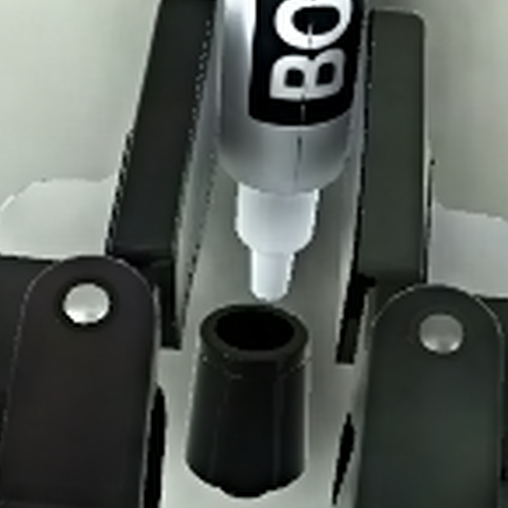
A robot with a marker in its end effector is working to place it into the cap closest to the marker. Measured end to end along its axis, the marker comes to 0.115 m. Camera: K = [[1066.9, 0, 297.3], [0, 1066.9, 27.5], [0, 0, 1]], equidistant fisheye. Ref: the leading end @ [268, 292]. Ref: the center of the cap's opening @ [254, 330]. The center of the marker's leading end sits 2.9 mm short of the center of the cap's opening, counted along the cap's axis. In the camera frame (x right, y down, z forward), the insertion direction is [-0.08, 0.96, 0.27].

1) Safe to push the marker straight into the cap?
Not yet. Tilt the marker's rear end 13° to the far side, pivoting on its leading end. Shift the marker 5.9 mm to the near side. Then slide it straight in.
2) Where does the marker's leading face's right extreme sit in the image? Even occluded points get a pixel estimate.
[287, 294]
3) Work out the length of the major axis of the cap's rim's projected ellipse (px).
78
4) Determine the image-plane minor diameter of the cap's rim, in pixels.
41
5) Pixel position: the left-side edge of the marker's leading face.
[250, 291]
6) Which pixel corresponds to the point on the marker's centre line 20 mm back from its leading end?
[278, 182]
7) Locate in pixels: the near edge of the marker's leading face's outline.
[267, 305]
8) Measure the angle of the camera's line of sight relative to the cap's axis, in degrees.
58
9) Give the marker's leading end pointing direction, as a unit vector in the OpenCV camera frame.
[-0.08, 0.87, 0.48]
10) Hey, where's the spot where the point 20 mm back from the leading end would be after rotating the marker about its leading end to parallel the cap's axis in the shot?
[278, 165]
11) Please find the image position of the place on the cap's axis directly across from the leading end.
[255, 312]
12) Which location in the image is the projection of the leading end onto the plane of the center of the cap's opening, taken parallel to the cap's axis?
[267, 309]
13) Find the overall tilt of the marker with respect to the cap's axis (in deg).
13
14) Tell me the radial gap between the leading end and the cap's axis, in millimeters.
6.1
